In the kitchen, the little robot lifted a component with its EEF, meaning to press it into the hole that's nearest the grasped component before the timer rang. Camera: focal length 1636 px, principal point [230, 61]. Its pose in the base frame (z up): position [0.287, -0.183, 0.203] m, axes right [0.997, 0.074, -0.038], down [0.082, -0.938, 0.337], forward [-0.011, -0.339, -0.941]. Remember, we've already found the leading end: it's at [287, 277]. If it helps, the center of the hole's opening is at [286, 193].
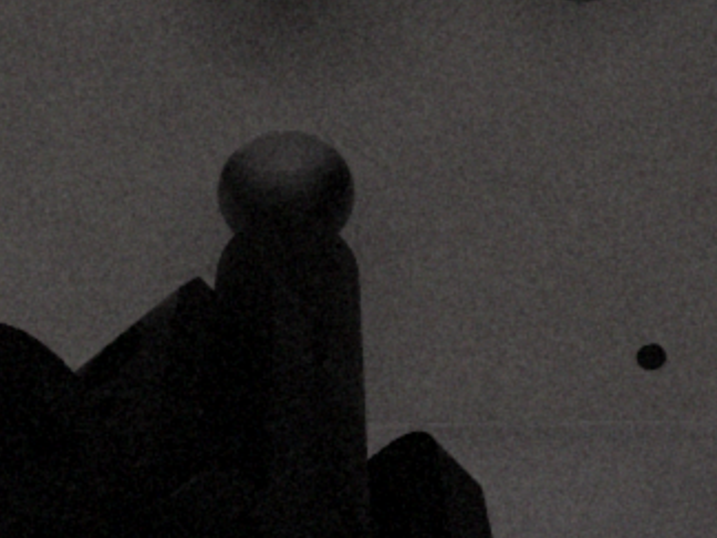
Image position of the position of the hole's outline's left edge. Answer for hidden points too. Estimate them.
[217, 192]

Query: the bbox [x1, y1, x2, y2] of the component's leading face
[216, 213, 358, 339]

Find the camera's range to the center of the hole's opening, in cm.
20.4 cm

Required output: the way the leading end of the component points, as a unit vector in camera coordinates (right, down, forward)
[0.05, -0.35, 0.93]

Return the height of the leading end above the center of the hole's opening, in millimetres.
26 mm

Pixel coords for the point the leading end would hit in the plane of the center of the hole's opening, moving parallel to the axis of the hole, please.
[288, 182]

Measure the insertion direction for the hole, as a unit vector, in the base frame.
[0.00, 0.00, -1.00]

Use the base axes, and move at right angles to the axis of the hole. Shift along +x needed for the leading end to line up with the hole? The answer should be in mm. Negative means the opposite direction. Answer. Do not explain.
0

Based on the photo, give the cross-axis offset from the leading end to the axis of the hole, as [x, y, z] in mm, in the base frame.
[-0.2, -1.6, 0.0]

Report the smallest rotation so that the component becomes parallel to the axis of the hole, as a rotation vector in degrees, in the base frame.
[-1, 1, 0]

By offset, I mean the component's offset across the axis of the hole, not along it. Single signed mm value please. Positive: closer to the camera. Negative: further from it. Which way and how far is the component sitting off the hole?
2

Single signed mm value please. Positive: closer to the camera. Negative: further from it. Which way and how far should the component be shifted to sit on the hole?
-2
